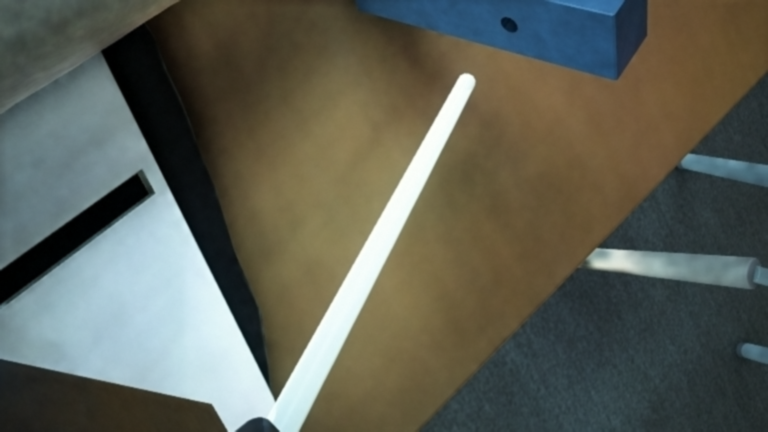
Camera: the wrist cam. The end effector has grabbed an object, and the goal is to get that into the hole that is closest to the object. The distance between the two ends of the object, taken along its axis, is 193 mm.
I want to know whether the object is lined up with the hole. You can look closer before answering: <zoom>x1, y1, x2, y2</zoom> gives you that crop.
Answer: <zoom>390, 0, 560, 170</zoom>
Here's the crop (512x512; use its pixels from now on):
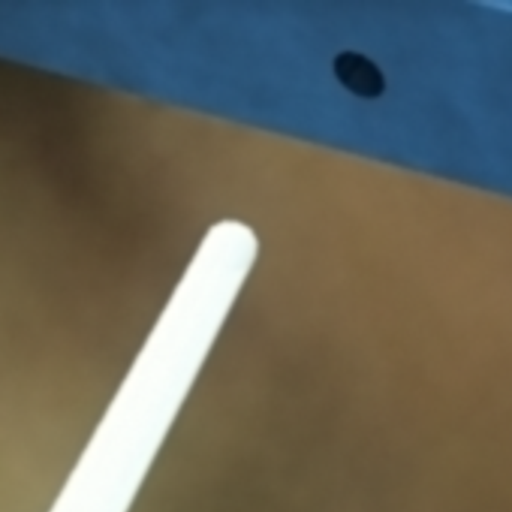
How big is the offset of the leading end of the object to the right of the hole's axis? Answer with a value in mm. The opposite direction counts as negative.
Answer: 0.4
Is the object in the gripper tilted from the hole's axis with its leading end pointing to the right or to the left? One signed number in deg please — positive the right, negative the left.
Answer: -4
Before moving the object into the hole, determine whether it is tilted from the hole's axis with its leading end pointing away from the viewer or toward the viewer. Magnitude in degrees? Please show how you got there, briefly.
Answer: If it were straight, the object would be seen about 57° from end-on
It's seen about 24° from end-on
Its back end leans 57 - 24 = 33° toward the viewer, so its leading end points away from the viewer
Answer: Away, 33°
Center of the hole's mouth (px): (359, 75)
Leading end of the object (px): (231, 246)
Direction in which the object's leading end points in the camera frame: [0.28, -0.51, 0.81]
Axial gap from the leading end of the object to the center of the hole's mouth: 28.2 mm
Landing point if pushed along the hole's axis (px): (360, 78)
